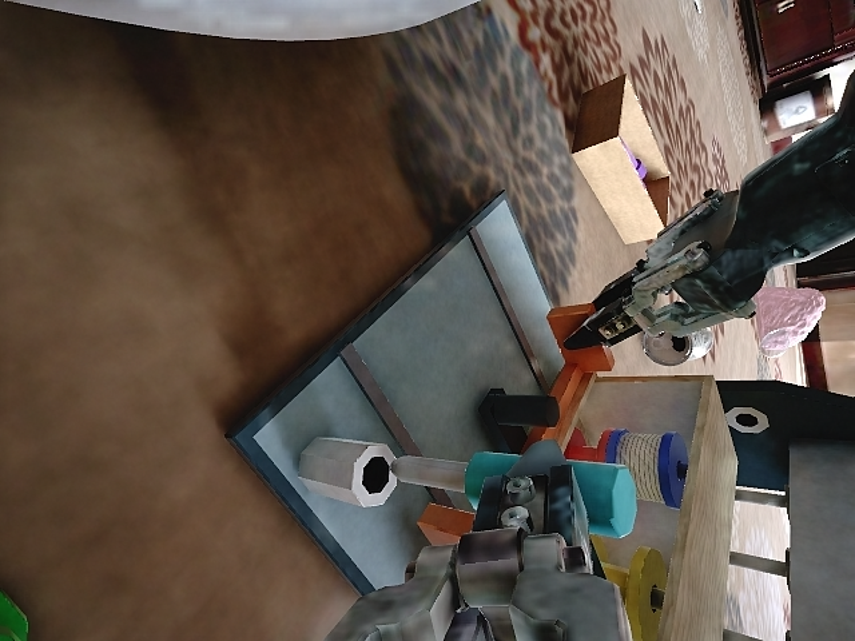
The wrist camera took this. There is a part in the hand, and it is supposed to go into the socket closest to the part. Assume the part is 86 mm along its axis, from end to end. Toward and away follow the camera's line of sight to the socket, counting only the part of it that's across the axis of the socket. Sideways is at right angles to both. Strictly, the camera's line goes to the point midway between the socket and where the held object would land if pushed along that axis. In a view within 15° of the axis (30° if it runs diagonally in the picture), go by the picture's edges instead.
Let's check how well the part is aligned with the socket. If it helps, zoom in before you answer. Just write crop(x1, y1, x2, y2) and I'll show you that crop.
crop(360, 370, 500, 510)
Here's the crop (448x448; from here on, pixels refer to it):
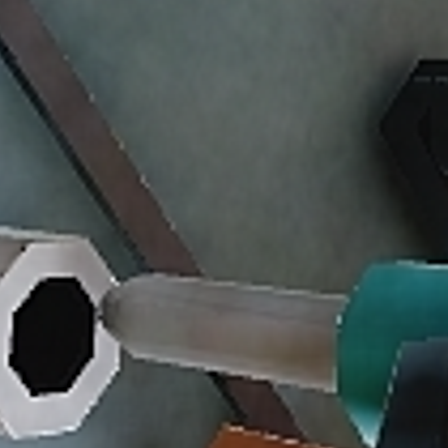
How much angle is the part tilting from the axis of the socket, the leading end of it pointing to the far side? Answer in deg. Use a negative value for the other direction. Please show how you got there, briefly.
If it were straight, the part would be seen about 43° from end-on
It's seen about 44° from end-on
Its rear end leans 44 - 43 = 1° to the far side, so its leading end points to the near side
Answer: -1
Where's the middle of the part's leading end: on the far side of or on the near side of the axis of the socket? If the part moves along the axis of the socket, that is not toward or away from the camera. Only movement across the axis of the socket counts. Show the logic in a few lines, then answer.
Leading end at (113, 310), socket at (54, 335)
Gap along the axis ≈ 2.7 mm
Pushed straight in, it lands at (98, 307)
Its miss has a component of 37.7 px to the far side
Scale that way ≈ 6.19 px/mm
Offset = 37.7 / 6.19 = 6.1 mm
Answer: far side
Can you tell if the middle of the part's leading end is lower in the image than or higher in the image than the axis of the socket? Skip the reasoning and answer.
higher
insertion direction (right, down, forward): [-0.73, 0.10, 0.68]
